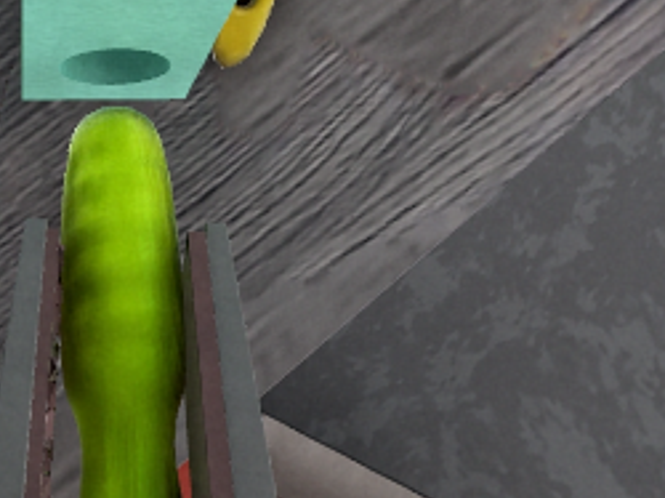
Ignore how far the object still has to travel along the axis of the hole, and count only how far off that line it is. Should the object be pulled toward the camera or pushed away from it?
pushed

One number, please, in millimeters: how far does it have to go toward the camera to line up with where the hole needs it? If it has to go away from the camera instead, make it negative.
-3.0 mm

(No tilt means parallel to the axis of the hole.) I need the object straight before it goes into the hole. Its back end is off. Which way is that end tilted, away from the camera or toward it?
Toward the camera.
